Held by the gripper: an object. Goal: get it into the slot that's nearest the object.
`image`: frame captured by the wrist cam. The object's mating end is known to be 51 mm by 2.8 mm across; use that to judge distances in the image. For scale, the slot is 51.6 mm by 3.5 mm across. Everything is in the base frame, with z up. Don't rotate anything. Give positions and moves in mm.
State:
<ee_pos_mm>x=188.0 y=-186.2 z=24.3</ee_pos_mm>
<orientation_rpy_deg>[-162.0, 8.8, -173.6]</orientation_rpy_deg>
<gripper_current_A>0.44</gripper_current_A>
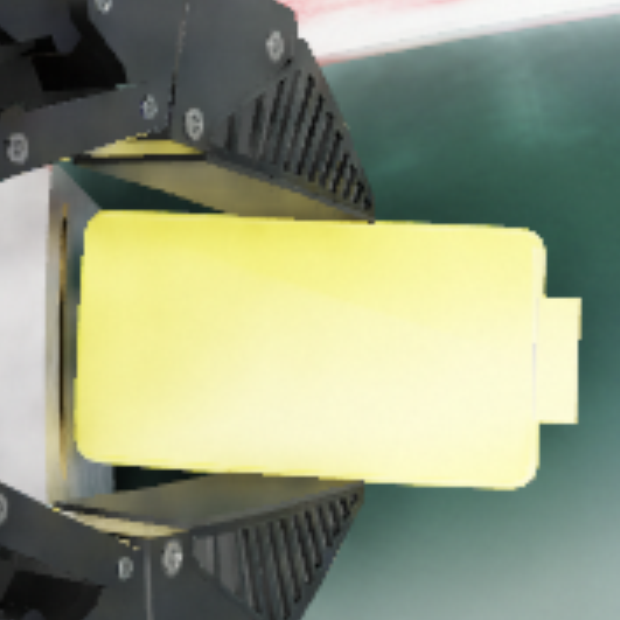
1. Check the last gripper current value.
0.44 A
